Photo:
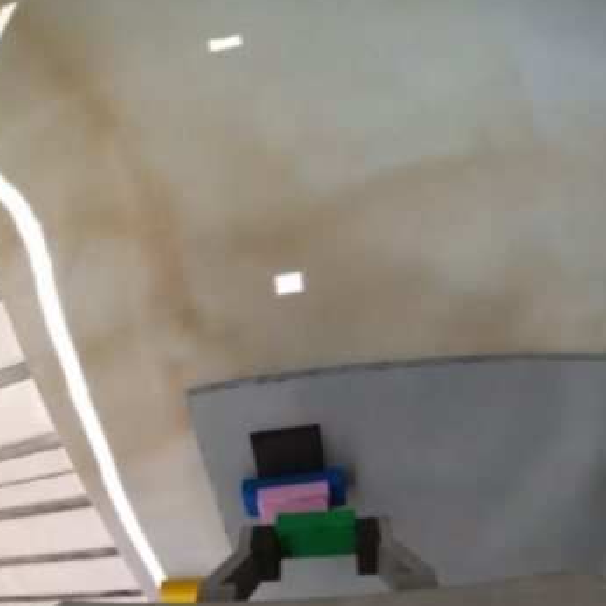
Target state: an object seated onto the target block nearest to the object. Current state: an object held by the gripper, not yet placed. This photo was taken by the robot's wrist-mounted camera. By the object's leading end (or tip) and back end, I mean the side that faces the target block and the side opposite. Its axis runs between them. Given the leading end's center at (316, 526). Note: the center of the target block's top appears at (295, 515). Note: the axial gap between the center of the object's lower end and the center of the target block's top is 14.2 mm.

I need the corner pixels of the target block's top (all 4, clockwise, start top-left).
(260, 507), (327, 499), (329, 522), (265, 530)

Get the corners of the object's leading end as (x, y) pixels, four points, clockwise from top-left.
(275, 513), (354, 509), (354, 537), (280, 541)

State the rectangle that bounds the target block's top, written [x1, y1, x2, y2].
[260, 499, 329, 530]

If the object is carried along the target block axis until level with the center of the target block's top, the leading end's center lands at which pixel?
(313, 504)

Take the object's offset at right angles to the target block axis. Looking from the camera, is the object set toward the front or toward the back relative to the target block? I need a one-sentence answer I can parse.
It is set toward the front.

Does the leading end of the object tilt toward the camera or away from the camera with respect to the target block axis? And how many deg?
away, 1.1°

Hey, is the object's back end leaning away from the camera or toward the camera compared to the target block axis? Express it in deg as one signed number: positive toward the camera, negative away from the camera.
1.1

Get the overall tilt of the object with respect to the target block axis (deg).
3.9°
